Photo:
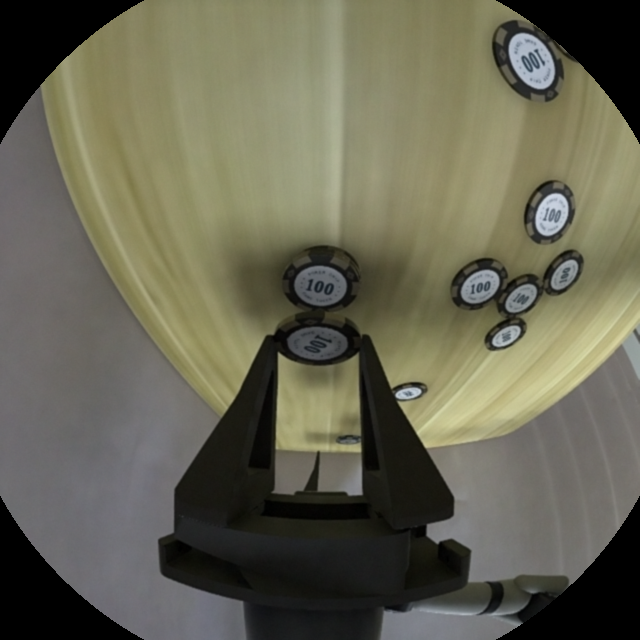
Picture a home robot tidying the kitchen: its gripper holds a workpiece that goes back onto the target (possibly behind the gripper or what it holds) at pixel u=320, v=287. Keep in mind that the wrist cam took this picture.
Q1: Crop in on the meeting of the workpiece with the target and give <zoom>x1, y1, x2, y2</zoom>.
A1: <zoom>190, 230, 390, 430</zoom>
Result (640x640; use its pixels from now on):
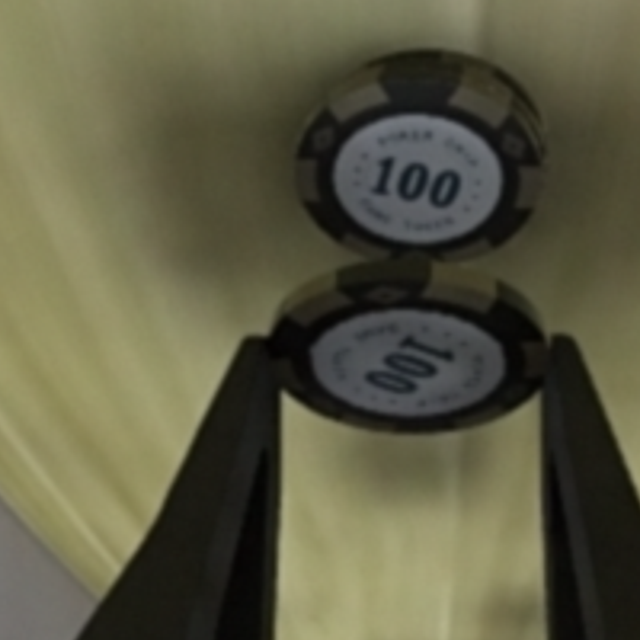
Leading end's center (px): [408, 349]
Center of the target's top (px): [417, 183]
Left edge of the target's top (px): [292, 176]
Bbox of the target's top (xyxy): [295, 79, 542, 268]
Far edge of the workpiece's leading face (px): [404, 417]
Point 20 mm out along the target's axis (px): [411, 275]
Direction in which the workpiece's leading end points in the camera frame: [0.02, -0.79, 0.62]
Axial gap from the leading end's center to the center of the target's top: 29 mm
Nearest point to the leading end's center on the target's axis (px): [408, 321]
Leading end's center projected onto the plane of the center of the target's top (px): [417, 211]

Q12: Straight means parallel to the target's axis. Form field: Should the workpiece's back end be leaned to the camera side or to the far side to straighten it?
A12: The back end should be leaned 3° to the camera side.

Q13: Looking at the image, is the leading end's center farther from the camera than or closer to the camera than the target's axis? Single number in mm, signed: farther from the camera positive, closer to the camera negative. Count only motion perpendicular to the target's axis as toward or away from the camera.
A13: 6

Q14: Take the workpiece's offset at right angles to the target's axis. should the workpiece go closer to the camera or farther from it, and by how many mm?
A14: closer to the camera, 6 mm
